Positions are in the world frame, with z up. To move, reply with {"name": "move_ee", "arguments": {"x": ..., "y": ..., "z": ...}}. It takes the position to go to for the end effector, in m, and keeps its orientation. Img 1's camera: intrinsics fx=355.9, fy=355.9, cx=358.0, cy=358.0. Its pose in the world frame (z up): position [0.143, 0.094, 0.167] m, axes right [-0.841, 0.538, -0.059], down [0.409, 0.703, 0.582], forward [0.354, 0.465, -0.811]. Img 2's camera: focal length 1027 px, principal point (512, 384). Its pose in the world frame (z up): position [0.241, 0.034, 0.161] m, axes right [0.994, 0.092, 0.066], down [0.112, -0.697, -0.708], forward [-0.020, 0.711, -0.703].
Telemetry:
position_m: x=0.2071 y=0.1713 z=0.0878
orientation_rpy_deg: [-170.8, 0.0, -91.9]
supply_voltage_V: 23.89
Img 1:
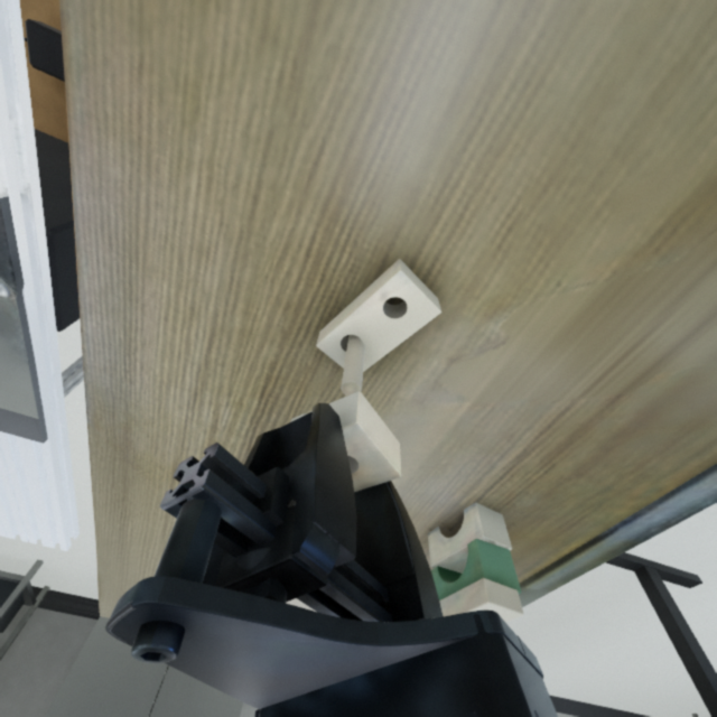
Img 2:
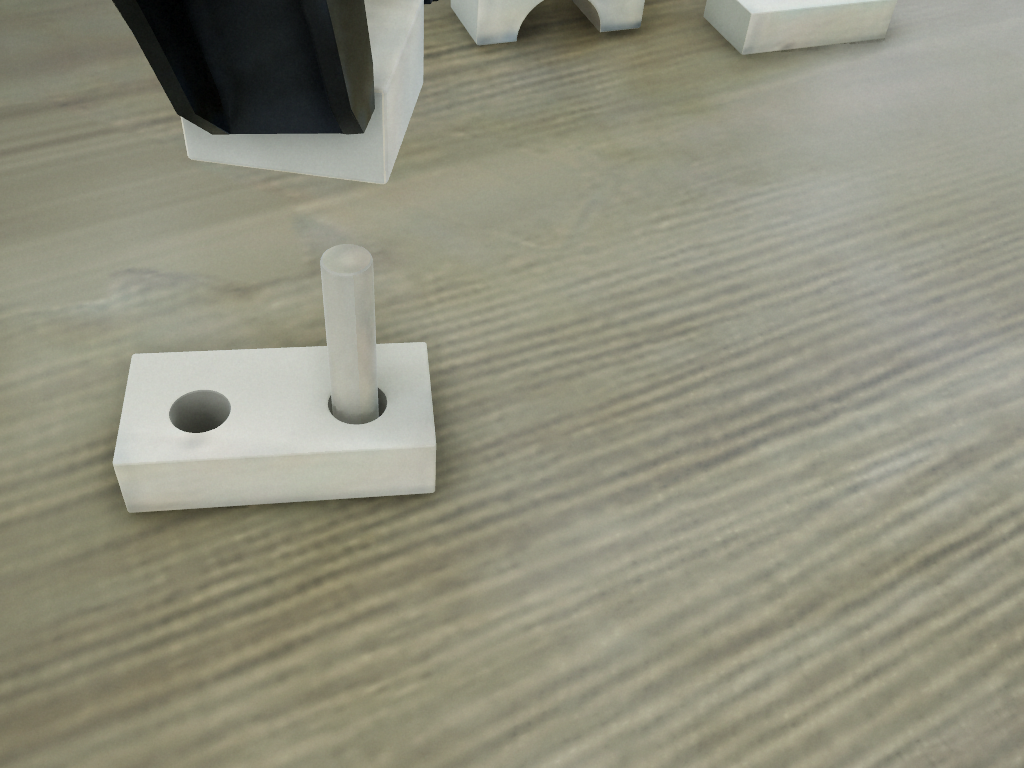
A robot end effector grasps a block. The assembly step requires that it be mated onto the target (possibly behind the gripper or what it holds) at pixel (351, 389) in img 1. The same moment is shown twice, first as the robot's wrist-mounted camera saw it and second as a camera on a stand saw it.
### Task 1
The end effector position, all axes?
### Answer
x=0.2071 y=0.1713 z=0.0878

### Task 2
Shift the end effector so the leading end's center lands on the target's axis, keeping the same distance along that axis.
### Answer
{"name": "move_ee", "arguments": {"x": 0.2103, "y": 0.1749, "z": 0.0878}}
